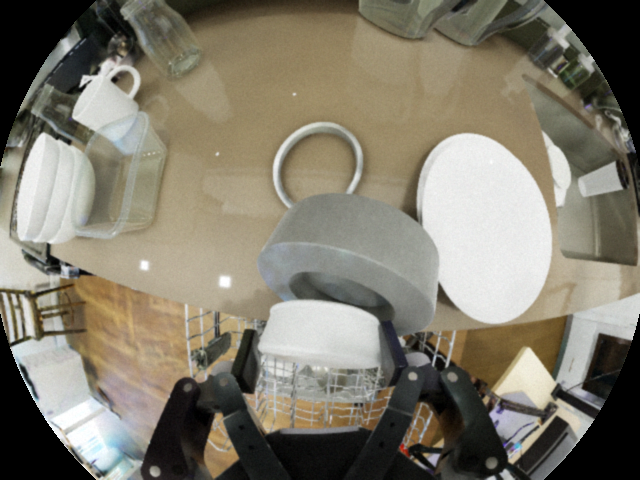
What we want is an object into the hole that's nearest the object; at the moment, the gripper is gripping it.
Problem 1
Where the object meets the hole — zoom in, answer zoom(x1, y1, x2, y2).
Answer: zoom(240, 210, 490, 460)
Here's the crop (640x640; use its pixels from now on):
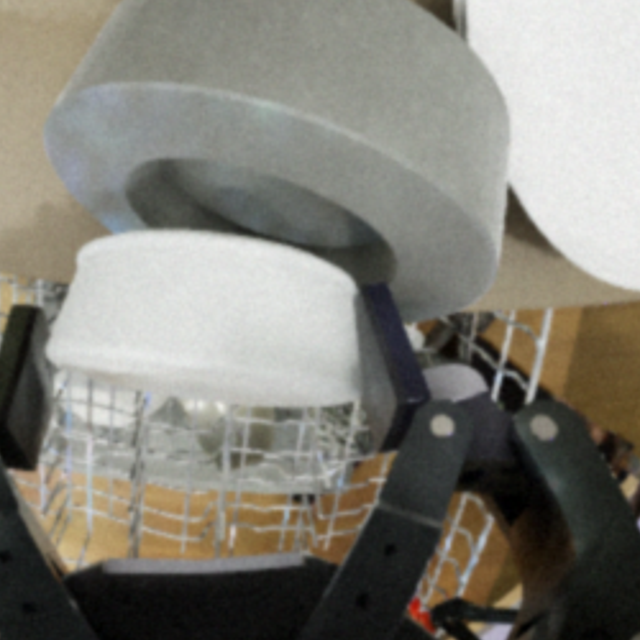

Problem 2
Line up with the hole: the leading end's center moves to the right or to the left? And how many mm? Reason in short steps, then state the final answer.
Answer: Leading end at (216, 277), hole at (255, 239)
Gap along the axis ≈ 13.0 mm
Pushed straight in, it lands at (234, 232)
Its miss has a component of 22.4 px to the left
Scale that way ≈ 3.91 px/mm
Offset = 22.4 / 3.91 = 5.7 mm
=> Right, 5.7 mm

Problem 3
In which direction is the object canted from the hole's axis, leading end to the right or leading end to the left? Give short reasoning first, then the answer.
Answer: Leading end at (216, 277)
20 mm back along its center line: (206, 355)
If it were straight, that would be at (186, 350)
The difference has a component of 19.5 px to the right
At about 4.25 px/mm, that's 19.5 / 4.25 = 4.6 mm
Its rear end leans asin(4.6 / 20) = 13° that way, so its leading end points to the left
=> Left
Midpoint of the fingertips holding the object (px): (199, 298)
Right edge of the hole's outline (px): (388, 284)
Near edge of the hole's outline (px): (281, 178)
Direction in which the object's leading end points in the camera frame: [0.13, -0.79, 0.59]
